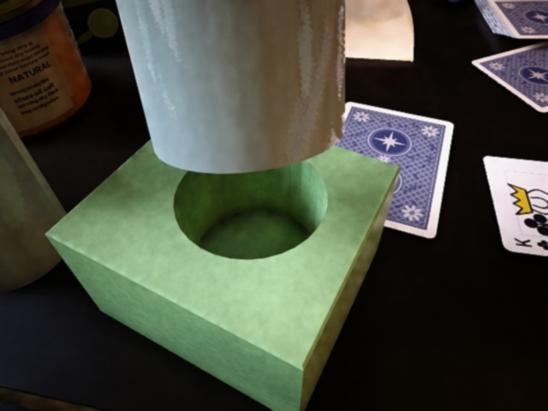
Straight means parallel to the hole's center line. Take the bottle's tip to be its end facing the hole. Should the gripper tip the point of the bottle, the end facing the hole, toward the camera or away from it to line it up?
Away from it
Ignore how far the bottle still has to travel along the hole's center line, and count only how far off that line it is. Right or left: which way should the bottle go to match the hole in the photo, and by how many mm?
Left, 1.3 mm
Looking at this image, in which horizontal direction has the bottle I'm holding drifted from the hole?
To the right.
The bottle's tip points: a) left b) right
b
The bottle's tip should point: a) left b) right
a
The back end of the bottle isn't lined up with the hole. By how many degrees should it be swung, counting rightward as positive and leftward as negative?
+2.2°
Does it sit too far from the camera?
No.
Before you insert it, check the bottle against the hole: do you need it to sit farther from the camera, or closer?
Farther
